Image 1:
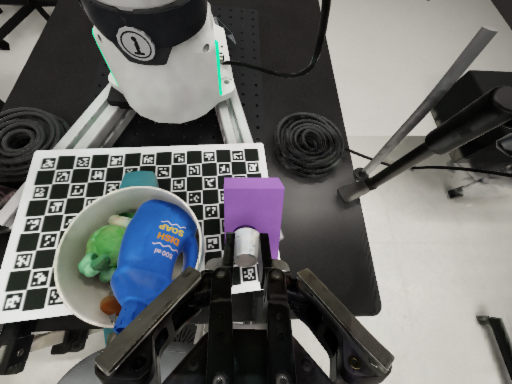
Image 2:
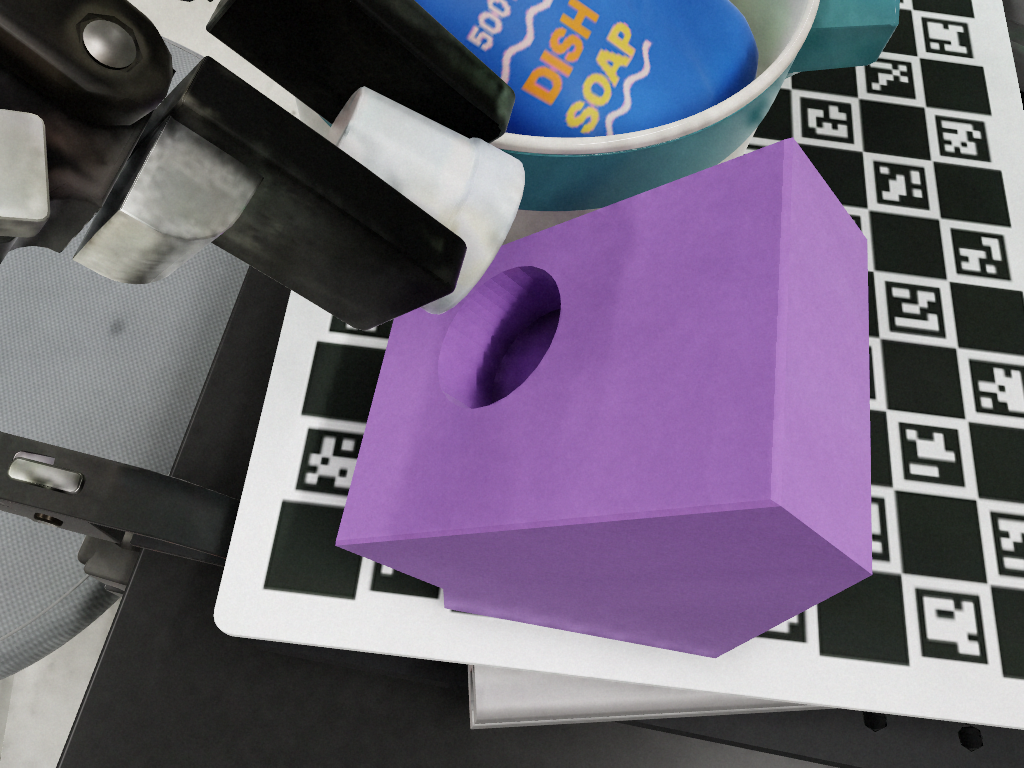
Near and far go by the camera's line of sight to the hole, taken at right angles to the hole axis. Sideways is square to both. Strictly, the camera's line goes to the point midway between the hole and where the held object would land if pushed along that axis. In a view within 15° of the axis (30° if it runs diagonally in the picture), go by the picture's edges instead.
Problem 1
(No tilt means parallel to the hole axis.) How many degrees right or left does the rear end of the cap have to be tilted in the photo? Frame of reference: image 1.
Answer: 6° right.
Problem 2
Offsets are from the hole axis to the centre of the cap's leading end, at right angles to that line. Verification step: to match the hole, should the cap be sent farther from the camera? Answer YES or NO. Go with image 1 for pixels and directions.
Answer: YES
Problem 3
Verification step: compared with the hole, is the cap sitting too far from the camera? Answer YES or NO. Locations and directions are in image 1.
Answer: NO
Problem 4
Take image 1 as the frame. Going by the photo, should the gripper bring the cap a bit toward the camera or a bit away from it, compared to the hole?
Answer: A bit away from the camera, 15.1 mm.
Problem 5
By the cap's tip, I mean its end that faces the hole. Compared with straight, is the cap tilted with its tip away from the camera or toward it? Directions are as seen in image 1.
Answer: It's tilted with its tip toward the camera.
